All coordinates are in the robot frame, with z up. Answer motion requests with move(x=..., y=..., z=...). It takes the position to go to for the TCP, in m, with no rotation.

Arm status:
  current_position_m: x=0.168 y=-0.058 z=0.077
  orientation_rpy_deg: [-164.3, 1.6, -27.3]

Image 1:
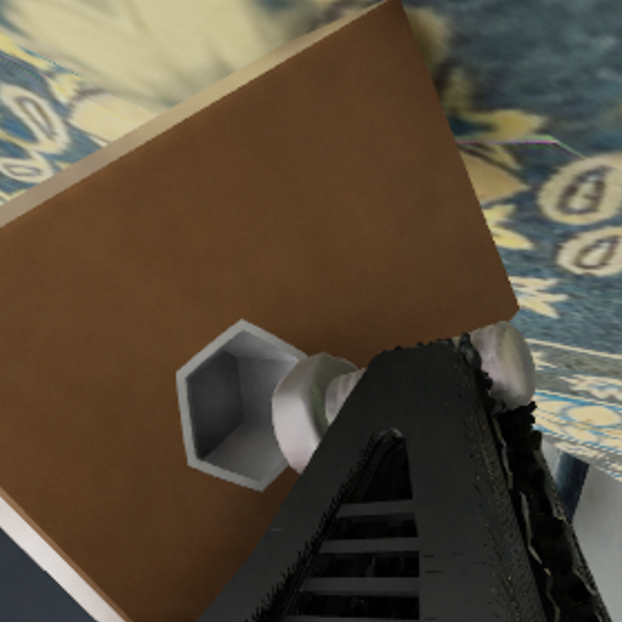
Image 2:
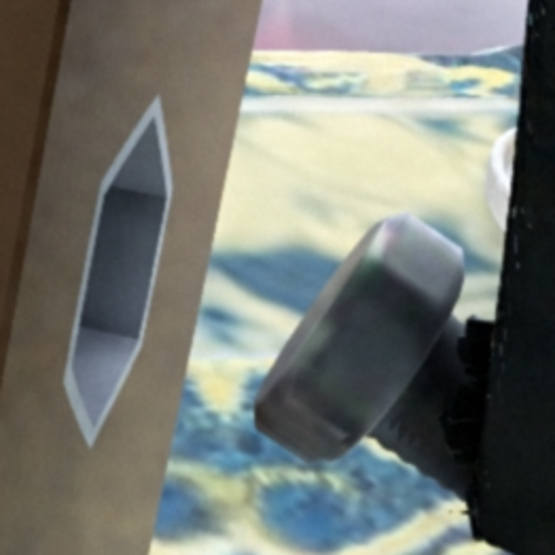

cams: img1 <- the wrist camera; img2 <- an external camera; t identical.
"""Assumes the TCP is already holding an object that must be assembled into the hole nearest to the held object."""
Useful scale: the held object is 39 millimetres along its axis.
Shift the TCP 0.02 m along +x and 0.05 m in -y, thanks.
move(x=0.188, y=-0.108, z=0.077)
